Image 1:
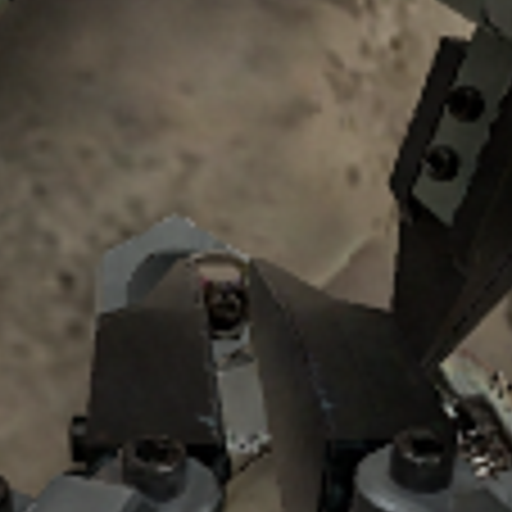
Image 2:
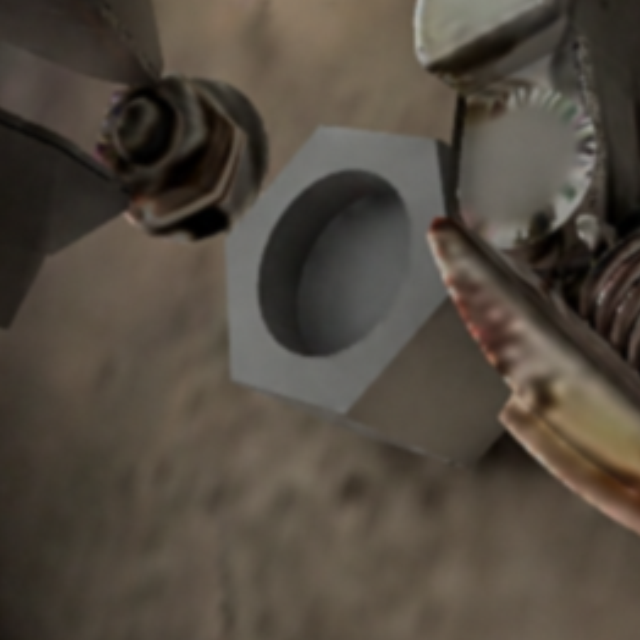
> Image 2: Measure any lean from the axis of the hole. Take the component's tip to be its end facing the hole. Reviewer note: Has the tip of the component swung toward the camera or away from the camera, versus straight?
The tip has swung 24° away from the camera.
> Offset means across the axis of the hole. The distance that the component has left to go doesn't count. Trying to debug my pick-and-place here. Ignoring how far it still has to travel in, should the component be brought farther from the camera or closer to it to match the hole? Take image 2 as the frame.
Farther
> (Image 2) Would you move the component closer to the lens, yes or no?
No
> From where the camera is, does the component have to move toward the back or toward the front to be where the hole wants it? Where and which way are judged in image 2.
back
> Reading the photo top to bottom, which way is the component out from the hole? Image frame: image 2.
Toward the top
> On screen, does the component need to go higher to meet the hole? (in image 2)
No
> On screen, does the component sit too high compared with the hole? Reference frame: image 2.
Yes
